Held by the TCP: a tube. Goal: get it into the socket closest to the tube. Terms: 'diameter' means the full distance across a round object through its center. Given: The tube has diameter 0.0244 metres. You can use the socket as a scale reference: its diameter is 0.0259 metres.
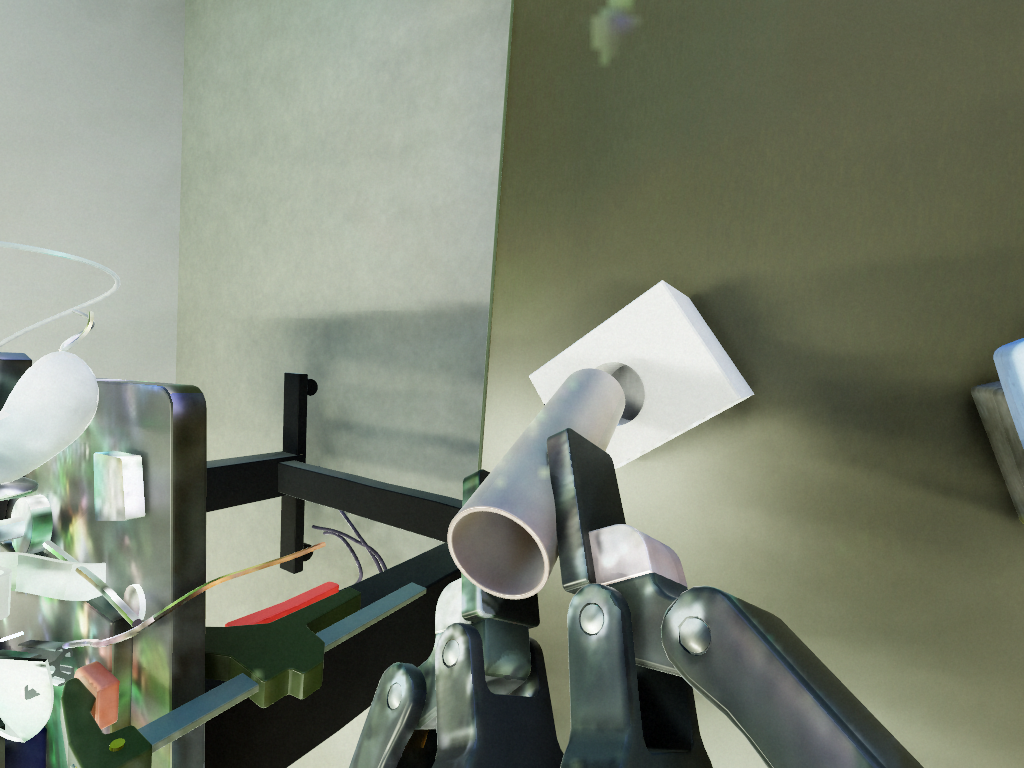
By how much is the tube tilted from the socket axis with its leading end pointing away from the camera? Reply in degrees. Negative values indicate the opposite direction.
5
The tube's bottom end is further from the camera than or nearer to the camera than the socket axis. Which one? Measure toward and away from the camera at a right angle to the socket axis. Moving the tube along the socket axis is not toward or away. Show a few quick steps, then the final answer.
Leading end at (592, 398), socket at (612, 394)
Gap along the axis ≈ 18.5 mm
Pushed straight in, it lands at (609, 397)
Its miss has a component of 3.6 px further from the camera
Scale that way ≈ 2.37 px/mm
Offset = 3.6 / 2.37 = 1.5 mm
So: Further
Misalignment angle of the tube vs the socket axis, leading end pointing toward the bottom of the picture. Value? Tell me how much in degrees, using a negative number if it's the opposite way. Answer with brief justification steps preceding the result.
Leading end at (592, 398)
50 mm back along its center line: (551, 465)
If it were straight, that would be at (526, 405)
The difference has a component of 62.1 px toward the bottom of the picture
At about 3.51 px/mm, that's 62.1 / 3.51 = 17.7 mm
Its tail end leans asin(17.7 / 50) = 21° that way, so its leading end points toward the top of the picture
So: -21
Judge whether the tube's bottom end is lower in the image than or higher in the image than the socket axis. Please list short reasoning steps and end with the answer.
Leading end at (592, 398), socket at (612, 394)
Gap along the axis ≈ 18.5 mm
Pushed straight in, it lands at (609, 397)
Its miss has a component of 2.7 px toward the bottom of the picture
Scale that way ≈ 2.47 px/mm
Offset = 2.7 / 2.47 = 1.1 mm
So: Lower
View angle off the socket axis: 20 degrees
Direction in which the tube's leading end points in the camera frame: [0.38, -0.35, 0.86]
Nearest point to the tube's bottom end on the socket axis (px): (595, 395)
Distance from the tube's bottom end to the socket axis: 1.9 mm
